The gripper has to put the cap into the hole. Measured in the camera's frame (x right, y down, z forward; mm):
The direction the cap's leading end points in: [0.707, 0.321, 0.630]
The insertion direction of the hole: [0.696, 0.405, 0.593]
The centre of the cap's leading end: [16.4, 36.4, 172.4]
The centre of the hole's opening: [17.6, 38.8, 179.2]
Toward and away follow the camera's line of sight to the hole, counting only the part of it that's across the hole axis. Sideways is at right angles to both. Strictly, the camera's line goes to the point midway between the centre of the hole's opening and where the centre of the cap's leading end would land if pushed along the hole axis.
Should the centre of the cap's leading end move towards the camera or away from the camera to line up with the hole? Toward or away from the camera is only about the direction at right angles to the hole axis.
Away
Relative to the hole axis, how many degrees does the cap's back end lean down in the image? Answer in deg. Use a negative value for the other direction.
+5
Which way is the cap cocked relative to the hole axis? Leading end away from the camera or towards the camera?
Away
